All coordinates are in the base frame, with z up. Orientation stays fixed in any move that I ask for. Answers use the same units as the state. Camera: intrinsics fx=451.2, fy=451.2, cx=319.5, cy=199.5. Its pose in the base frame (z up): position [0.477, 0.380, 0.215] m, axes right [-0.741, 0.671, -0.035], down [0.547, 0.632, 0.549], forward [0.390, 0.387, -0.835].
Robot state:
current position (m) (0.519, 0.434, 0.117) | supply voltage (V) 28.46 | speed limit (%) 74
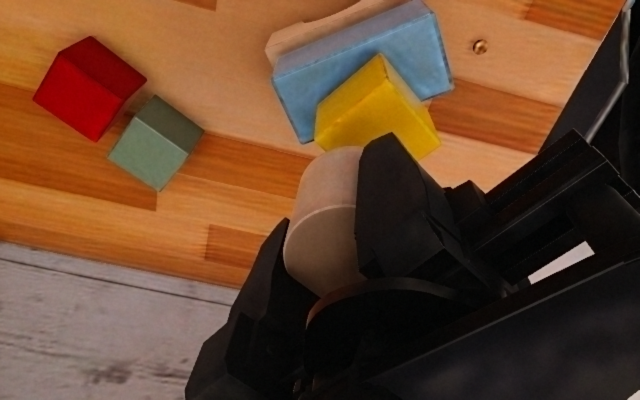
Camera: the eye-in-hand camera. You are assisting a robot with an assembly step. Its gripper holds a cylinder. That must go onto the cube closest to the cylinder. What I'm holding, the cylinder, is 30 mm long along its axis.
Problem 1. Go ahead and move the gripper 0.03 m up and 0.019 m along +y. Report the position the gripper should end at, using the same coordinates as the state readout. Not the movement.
(0.519, 0.453, 0.147)
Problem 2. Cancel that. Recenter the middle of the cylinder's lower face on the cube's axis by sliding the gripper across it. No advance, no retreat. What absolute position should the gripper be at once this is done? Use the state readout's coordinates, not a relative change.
(0.509, 0.436, 0.117)
